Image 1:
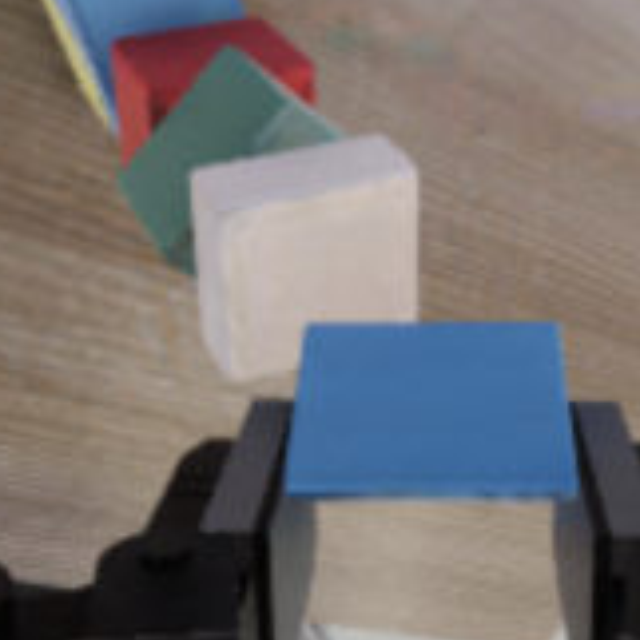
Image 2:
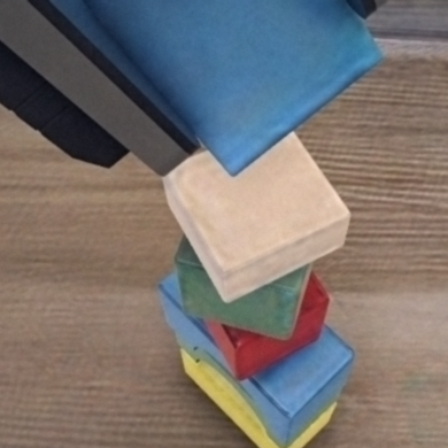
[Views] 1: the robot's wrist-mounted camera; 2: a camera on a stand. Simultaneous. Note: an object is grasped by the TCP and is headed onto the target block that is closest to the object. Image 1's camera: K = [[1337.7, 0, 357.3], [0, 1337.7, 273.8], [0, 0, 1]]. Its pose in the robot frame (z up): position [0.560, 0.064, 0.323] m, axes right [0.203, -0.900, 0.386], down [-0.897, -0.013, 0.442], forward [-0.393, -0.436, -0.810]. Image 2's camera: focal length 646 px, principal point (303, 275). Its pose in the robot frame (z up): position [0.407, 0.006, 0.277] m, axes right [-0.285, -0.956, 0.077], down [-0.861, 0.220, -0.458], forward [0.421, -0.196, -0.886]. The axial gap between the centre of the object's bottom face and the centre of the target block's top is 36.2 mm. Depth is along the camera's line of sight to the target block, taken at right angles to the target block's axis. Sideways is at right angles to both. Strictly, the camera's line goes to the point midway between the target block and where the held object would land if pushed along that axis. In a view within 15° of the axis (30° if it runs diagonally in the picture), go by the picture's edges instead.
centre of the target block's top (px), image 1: (324, 279)
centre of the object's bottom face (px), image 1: (434, 409)
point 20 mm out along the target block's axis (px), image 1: (380, 347)
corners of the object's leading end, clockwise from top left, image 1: (305, 316), (560, 314), (552, 496), (321, 495)
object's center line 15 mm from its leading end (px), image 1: (433, 495)
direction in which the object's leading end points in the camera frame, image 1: [0.06, -0.56, 0.83]
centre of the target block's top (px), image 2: (256, 189)
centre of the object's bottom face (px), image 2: (258, 57)
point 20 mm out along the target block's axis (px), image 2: (257, 126)
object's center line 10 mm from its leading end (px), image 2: (236, 24)
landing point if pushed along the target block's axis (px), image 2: (256, 188)
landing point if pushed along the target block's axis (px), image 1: (325, 278)
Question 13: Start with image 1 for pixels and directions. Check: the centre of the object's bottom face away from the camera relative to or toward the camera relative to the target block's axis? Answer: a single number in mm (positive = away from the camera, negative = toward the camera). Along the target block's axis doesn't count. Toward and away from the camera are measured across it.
-0.1
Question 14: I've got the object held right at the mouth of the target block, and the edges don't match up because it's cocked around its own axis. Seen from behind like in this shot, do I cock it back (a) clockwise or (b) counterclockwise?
a
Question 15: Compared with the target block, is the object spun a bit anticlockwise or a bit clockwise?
anticlockwise
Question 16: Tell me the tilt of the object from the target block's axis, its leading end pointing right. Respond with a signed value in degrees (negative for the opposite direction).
24
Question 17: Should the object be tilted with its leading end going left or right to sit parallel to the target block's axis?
left
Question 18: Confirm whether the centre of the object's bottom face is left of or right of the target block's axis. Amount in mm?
0.2 mm right
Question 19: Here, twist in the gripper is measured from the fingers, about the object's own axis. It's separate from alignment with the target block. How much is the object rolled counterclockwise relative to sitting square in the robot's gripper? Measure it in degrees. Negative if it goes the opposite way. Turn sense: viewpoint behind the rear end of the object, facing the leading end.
1
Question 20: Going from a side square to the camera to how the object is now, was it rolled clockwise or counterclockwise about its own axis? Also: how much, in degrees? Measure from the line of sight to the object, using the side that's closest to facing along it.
2° counterclockwise
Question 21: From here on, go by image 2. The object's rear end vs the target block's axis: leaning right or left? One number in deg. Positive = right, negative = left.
-20
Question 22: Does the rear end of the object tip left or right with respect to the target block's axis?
left
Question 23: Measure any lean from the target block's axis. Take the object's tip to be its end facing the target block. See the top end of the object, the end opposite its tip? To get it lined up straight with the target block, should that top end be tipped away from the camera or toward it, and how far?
Away from the camera, 18 degrees.
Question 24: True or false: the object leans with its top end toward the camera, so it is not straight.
True
